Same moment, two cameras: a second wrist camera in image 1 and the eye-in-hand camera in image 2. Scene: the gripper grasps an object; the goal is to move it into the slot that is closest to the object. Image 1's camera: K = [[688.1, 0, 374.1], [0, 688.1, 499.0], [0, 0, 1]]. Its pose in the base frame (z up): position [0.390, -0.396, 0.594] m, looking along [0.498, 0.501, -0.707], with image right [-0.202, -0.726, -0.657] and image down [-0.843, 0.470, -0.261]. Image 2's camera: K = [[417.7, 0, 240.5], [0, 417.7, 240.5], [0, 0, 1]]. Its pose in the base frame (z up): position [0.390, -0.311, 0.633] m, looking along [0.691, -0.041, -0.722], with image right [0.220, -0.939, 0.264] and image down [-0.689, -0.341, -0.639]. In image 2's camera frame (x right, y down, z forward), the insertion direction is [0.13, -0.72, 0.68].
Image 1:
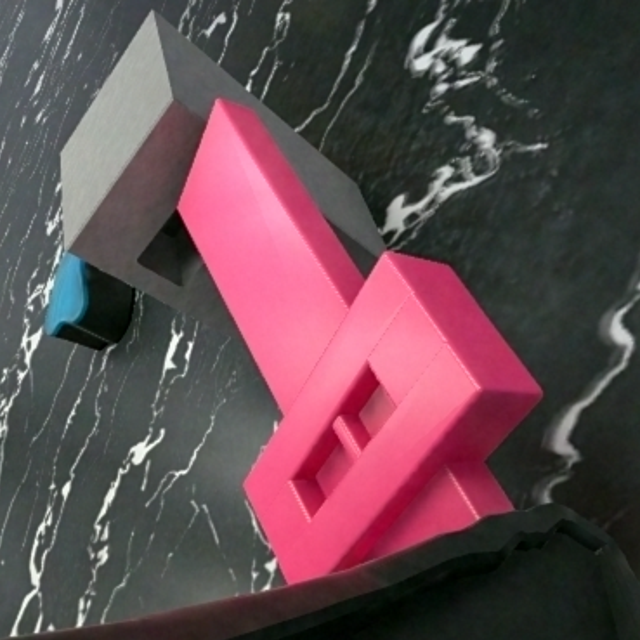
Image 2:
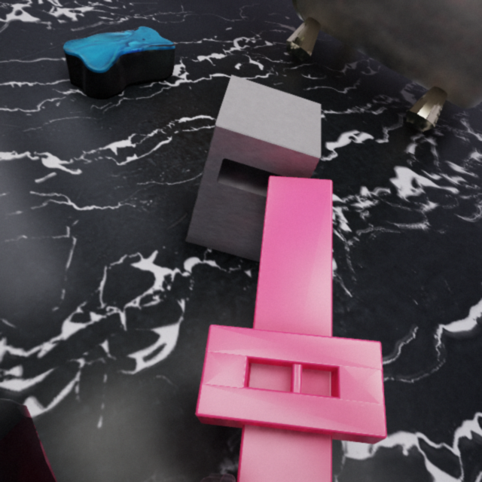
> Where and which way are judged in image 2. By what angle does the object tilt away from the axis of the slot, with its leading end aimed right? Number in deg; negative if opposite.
-1
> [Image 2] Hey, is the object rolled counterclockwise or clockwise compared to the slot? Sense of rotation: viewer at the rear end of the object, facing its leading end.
Counterclockwise
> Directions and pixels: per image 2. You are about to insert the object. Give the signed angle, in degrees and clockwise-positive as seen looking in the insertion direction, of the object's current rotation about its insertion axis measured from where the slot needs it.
-16°
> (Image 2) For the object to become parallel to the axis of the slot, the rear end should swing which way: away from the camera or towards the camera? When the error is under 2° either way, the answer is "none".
Towards
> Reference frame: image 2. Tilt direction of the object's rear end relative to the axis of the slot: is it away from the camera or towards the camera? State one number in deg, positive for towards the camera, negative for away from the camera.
-12
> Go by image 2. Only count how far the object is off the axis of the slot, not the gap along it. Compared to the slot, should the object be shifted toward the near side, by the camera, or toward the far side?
Toward the far side, 3.9 mm.
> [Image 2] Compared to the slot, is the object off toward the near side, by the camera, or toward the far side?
Toward the near side, 3.9 mm.
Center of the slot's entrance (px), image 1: (195, 231)
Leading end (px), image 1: (213, 160)
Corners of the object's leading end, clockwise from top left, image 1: (216, 95), (254, 109), (211, 216), (175, 208)
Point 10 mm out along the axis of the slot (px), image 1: (200, 257)
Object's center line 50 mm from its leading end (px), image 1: (308, 324)
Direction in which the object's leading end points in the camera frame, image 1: [-0.44, -0.79, 0.43]
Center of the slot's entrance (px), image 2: (253, 180)
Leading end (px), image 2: (299, 183)
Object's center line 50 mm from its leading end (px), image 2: (293, 297)
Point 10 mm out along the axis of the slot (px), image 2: (250, 195)
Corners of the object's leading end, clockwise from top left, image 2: (268, 174), (332, 179), (329, 192), (268, 188)
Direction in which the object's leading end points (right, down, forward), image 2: [0.12, -0.84, 0.52]
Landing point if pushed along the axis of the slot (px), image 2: (300, 177)
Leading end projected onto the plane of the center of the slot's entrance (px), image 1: (210, 150)
